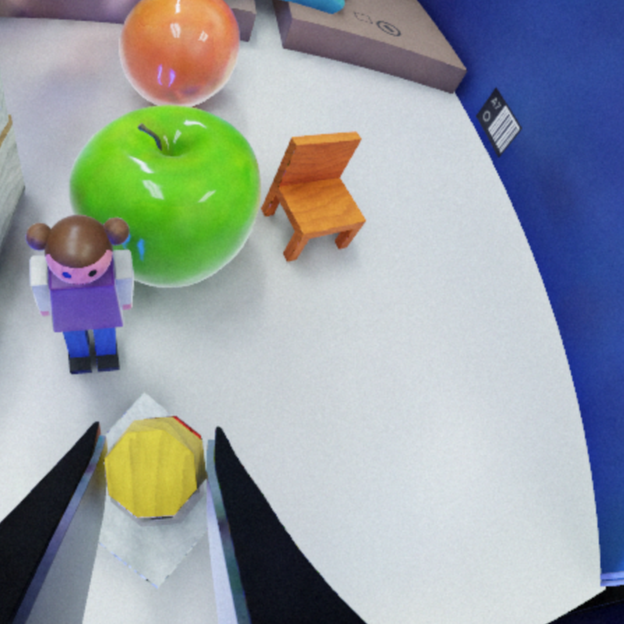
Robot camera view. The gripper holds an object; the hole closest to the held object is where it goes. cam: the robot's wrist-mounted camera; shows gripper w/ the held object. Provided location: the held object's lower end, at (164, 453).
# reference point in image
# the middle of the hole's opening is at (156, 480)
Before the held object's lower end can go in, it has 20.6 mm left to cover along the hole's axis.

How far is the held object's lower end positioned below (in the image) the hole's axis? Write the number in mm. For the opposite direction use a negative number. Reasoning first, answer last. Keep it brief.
Leading end at (164, 453), hole at (156, 480)
Gap along the axis ≈ 20.6 mm
Pushed straight in, it lands at (159, 461)
Its miss has a component of 19.1 px up in the image
Scale that way ≈ 2.99 px/mm
Offset = 19.1 / 2.99 = 6.4 mm
Final answer: -6.4
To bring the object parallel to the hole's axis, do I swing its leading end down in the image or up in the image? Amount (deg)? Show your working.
Leading end at (164, 453)
30 mm back along its center line: (153, 469)
If it were straight, that would be at (176, 437)
The difference has a component of 32.6 px down in the image
At about 4.45 px/mm, that's 32.6 / 4.45 = 7.3 mm
Its rear end leans asin(7.3 / 30) = 14° that way, so its leading end points up in the image
Final answer: down, 14°
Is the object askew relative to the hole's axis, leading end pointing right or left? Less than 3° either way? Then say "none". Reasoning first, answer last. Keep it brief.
Leading end at (164, 453)
30 mm back along its center line: (153, 469)
If it were straight, that would be at (176, 437)
The difference has a component of 21.5 px left
At about 4.63 px/mm, that's 21.5 / 4.63 = 4.6 mm
Its rear end leans asin(4.6 / 30) = 9° that way, so its leading end points right
Final answer: right
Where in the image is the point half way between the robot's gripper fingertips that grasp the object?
(158, 437)
